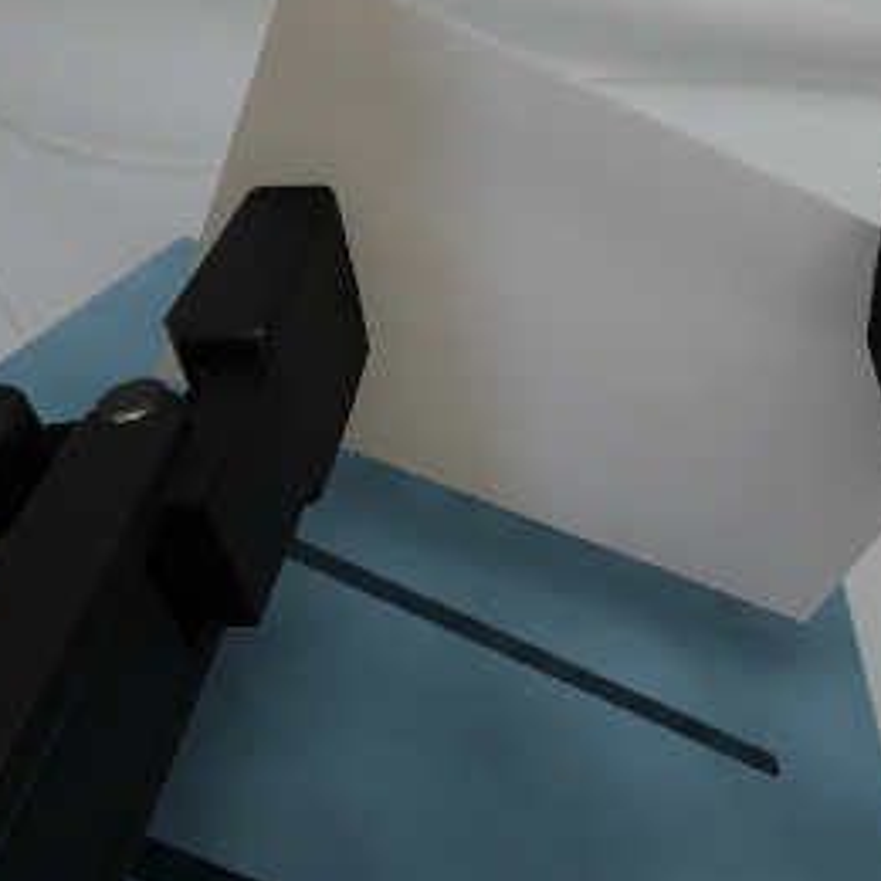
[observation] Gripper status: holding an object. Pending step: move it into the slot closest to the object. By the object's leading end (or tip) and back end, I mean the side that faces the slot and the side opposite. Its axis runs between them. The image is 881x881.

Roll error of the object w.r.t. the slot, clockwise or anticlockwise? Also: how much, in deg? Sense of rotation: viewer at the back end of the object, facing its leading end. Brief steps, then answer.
Across its leading end, its midline runs from (161, 374) to (801, 620)
Matched to the slot, that would run from (178, 356) to (805, 644)
So it's rolled about 5° anticlockwise
So: Anticlockwise, 5°
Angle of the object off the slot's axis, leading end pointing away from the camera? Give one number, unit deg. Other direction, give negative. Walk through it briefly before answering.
Leading end at (503, 505)
30 mm back along its center line: (633, 283)
If it were straight, that would be at (637, 276)
The difference has a component of 7.3 px nearer to the camera
At about 4.0 px/mm, that's 7.3 / 4.0 = 1.8 mm
Its back end leans asin(1.8 / 30) = 3° that way, so its leading end points further from the camera
So: 3
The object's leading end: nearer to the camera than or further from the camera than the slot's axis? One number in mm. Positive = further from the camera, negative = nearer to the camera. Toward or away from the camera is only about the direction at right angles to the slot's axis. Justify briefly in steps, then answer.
Leading end at (503, 505), slot at (460, 623)
Gap along the axis ≈ 10.6 mm
Pushed straight in, it lands at (463, 575)
Its miss has a component of 42.4 px further from the camera
Scale that way ≈ 7.03 px/mm
Offset = 42.4 / 7.03 = 6.0 mm
So: 6.0
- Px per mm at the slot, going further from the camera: 7.5
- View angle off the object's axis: 49°
